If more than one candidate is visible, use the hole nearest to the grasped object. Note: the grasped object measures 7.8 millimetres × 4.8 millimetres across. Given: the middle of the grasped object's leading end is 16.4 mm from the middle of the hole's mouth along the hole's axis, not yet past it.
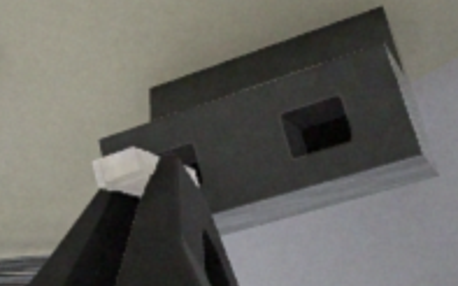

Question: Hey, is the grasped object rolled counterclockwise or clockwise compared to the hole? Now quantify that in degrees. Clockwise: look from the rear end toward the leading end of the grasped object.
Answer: 1° counterclockwise

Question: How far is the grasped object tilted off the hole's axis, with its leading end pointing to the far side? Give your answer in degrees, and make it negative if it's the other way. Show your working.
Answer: If it were straight, the grasped object would be seen about 21° from end-on
It's seen about 21° from end-on
Its rear end leans 21 - 21 = 0°
So: 0

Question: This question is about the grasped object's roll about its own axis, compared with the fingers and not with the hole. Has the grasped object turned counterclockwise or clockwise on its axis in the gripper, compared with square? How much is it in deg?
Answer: 1° counterclockwise

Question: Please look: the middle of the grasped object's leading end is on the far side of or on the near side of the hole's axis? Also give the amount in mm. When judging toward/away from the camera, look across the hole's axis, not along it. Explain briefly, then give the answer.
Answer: Leading end at (180, 187), hole at (171, 172)
Gap along the axis ≈ 16.4 mm
Pushed straight in, it lands at (206, 196)
Its miss has a component of 41.6 px to the near side
Scale that way ≈ 4.52 px/mm
Offset = 41.6 / 4.52 = 9.2 mm
So: 9.2 mm to the near side
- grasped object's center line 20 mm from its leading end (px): (141, 175)
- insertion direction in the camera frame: [0.46, 0.22, 0.86]
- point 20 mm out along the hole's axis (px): (135, 159)
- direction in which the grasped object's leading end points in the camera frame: [0.46, 0.21, 0.87]
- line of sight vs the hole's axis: 22°
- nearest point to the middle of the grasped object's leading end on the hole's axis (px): (142, 161)
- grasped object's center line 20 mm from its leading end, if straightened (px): (140, 174)
